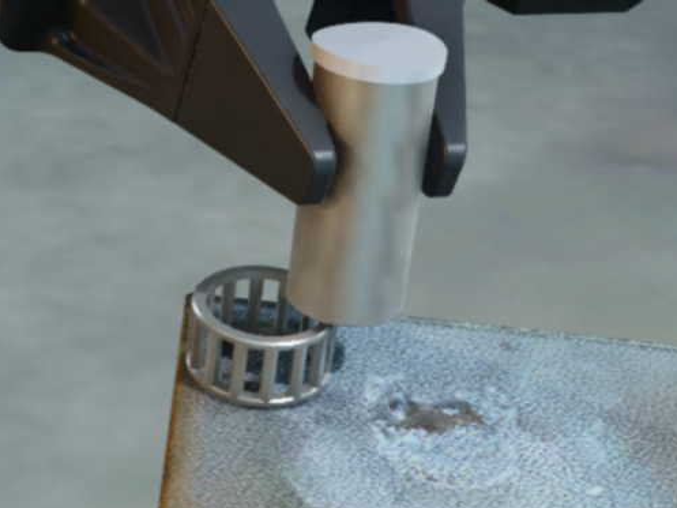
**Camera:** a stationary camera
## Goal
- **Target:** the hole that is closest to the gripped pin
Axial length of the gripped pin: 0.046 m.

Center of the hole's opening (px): x=265, y=303
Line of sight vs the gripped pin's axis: 64°
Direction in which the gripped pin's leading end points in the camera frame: [-0.09, 0.87, 0.48]
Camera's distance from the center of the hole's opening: 36.9 cm
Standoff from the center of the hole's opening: 1.1 mm
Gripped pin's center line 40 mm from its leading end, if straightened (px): x=374, y=88
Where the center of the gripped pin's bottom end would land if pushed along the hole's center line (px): x=343, y=307
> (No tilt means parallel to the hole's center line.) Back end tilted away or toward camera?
away
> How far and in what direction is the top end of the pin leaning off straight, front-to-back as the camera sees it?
6° away from the camera
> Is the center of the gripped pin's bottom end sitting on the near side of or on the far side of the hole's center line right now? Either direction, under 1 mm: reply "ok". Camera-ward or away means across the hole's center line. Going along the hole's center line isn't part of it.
Far side
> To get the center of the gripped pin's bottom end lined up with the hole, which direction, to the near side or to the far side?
Near side
